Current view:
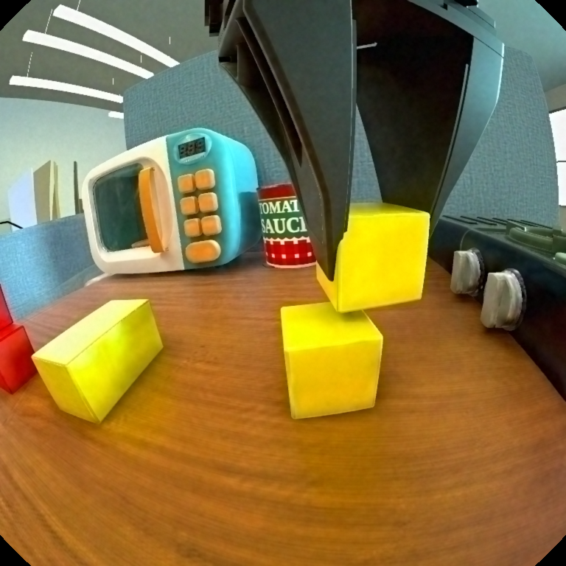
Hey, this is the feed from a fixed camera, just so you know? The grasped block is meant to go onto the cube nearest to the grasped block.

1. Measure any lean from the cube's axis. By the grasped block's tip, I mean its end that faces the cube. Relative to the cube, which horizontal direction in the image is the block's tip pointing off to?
Left
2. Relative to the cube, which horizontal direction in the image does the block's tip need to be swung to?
Right
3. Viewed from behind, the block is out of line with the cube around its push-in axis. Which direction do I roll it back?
Clockwise
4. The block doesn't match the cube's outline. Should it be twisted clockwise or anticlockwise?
clockwise
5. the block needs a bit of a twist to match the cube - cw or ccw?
cw
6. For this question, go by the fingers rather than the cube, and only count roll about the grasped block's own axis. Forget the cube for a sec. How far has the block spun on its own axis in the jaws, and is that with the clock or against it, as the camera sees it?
8.1 degrees with the clock
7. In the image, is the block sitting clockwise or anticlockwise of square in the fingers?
clockwise
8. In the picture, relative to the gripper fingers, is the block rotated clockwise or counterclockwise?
It's rotated clockwise.
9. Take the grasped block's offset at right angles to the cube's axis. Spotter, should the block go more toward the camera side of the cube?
Yes
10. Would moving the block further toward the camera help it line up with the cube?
Yes
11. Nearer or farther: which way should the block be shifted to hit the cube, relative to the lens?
Nearer
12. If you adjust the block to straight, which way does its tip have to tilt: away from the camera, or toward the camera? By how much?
Toward the camera, 4.1 degrees
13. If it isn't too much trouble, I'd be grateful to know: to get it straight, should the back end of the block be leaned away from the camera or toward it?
Away
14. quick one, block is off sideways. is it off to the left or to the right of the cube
to the right
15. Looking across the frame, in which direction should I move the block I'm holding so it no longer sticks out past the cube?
To the left.
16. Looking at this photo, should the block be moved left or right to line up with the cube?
It should be moved left.
